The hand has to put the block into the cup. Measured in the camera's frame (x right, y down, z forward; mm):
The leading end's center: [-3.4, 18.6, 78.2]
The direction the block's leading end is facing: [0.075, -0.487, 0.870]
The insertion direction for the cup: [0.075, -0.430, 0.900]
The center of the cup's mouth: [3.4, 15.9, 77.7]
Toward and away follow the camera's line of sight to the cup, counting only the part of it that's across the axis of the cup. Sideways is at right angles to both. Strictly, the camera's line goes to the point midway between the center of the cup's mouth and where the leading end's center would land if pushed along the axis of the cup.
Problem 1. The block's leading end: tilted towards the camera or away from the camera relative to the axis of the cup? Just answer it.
towards

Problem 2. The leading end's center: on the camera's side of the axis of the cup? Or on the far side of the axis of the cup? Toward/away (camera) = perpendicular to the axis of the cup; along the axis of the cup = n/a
far side

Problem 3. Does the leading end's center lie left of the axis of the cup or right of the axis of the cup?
left
